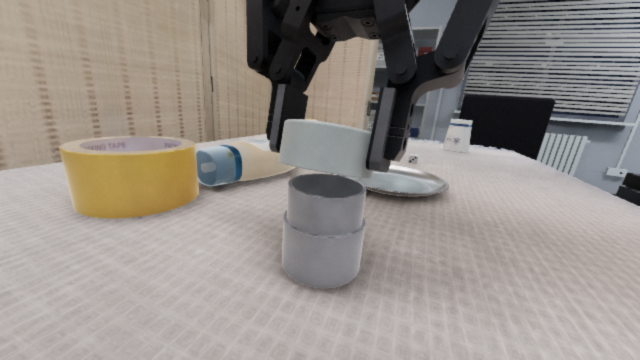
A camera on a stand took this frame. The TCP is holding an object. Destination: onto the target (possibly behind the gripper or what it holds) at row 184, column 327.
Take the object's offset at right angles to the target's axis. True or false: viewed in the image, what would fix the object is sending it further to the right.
True
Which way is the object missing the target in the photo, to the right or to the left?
It's missing it to the left.
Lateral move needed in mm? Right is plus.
1.9 mm
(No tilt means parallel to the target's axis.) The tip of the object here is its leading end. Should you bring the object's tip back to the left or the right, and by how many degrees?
The right, 5°
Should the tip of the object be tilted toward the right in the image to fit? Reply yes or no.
yes
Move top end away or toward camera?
toward
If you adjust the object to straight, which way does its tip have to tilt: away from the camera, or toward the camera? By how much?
Away from the camera, 11 degrees
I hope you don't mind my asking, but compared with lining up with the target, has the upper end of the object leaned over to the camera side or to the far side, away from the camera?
Far side
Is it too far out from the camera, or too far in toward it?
Too far in toward the camera, 4.1 mm.
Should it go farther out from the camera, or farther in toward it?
Farther out from the camera, 4.1 mm.
